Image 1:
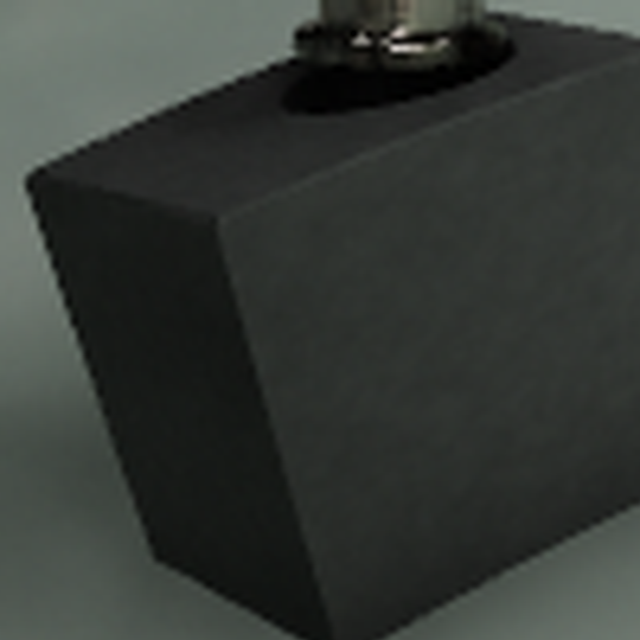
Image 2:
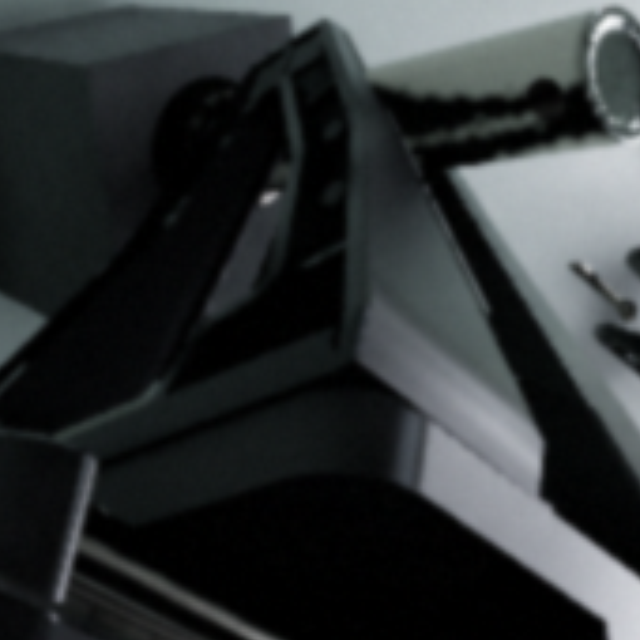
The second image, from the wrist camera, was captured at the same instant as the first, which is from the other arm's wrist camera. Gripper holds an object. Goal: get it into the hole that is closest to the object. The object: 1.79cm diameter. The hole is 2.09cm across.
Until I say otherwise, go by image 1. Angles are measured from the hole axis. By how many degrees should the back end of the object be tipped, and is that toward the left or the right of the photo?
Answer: 15°, toward the left.

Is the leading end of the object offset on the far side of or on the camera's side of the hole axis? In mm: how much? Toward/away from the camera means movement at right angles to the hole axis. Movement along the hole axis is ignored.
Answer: camera's side, 2 mm
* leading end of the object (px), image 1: (396, 52)
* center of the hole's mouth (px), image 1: (397, 72)
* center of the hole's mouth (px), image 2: (210, 146)
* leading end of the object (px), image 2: (233, 151)
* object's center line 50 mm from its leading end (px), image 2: (512, 95)
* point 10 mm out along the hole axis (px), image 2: (252, 156)
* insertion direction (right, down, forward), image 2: [-0.62, -0.16, 0.77]
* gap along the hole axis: 3 mm
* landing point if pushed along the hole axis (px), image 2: (222, 149)
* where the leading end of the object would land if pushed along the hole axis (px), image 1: (401, 78)

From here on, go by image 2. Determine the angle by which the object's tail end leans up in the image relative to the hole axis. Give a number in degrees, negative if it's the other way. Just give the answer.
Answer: 15

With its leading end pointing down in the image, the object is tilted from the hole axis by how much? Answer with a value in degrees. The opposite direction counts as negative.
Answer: 15
